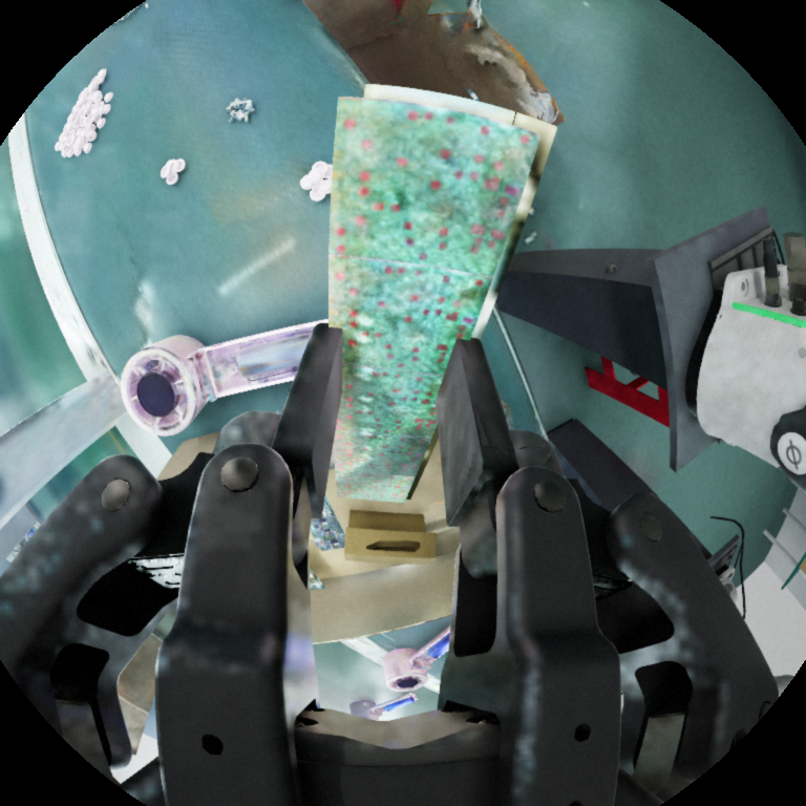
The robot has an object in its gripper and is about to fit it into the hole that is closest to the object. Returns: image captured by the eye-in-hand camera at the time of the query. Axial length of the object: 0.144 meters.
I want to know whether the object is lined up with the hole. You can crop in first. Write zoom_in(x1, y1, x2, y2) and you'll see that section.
zoom_in(220, 270, 560, 610)
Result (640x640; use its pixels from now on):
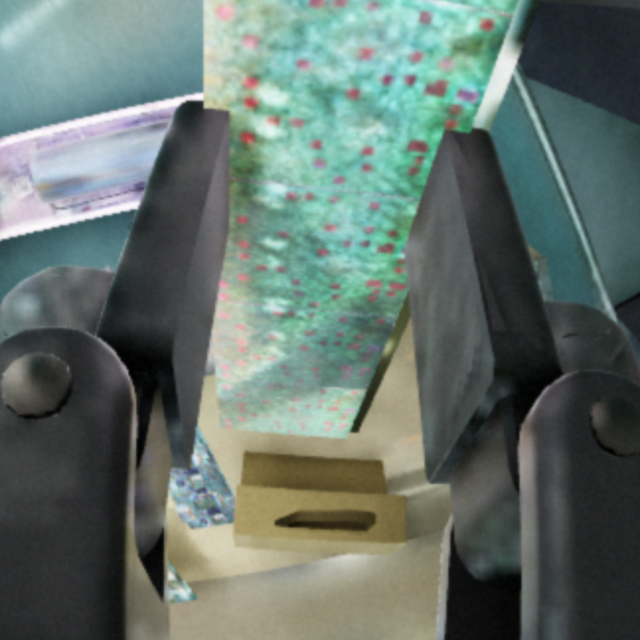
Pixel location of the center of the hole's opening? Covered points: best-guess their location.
(325, 519)
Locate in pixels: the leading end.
(289, 427)
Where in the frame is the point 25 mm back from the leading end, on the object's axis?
(298, 383)
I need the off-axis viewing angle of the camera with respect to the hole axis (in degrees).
14°
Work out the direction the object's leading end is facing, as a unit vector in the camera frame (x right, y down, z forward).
[-0.14, 0.61, 0.78]
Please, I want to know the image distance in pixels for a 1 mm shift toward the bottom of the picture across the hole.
2.6
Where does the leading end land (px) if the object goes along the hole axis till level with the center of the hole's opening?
(276, 505)
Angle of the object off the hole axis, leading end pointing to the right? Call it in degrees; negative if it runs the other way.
0
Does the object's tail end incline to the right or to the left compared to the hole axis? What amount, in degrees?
0°
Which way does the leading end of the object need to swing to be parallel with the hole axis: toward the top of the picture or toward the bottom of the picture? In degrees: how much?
Up, 1°
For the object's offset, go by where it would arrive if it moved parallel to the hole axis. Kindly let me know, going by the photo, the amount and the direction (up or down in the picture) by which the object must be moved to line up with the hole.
Down, 4 mm
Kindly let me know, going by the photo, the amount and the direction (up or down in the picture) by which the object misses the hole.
Up, 4 mm
